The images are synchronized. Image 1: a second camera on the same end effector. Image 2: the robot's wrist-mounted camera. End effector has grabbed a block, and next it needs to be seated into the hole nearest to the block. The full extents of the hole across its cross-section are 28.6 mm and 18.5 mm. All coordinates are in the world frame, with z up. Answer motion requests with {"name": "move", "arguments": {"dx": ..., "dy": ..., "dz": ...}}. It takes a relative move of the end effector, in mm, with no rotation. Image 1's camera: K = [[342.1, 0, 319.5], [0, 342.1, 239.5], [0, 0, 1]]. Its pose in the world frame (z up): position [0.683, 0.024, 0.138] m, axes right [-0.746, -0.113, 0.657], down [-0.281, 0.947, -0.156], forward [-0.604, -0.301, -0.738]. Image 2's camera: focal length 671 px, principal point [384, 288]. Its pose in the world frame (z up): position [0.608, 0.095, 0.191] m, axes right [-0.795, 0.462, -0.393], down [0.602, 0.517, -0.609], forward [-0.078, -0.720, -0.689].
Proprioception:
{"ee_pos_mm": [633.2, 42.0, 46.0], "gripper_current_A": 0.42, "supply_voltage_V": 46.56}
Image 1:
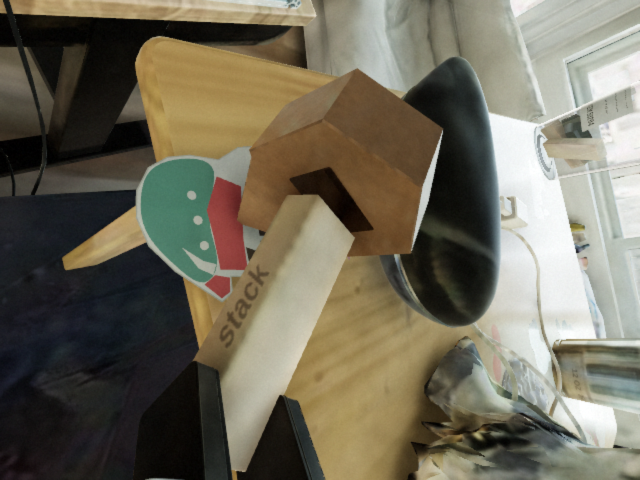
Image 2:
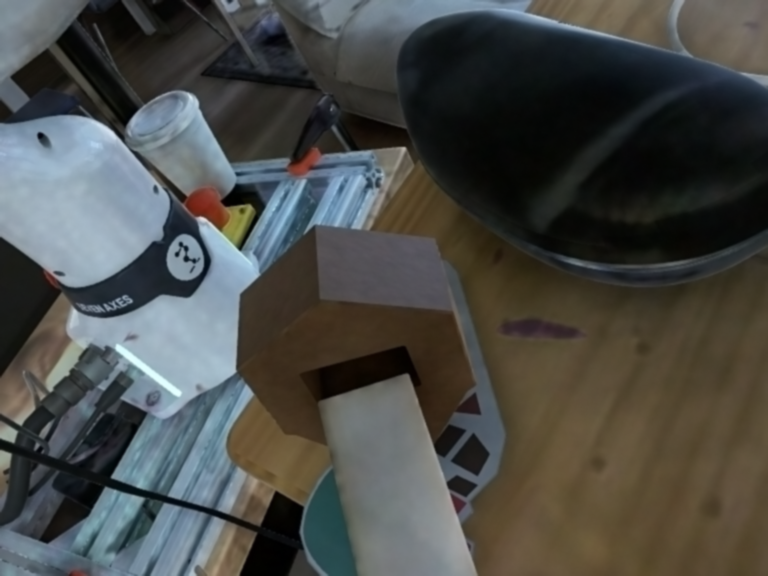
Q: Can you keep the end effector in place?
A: {"name": "move", "arguments": {"dx": 0.0, "dy": 0.0, "dz": 0.0}}
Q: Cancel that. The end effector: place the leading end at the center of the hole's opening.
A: {"name": "move", "arguments": {"dx": -1.8, "dy": -4.6, "dz": 2.1}}
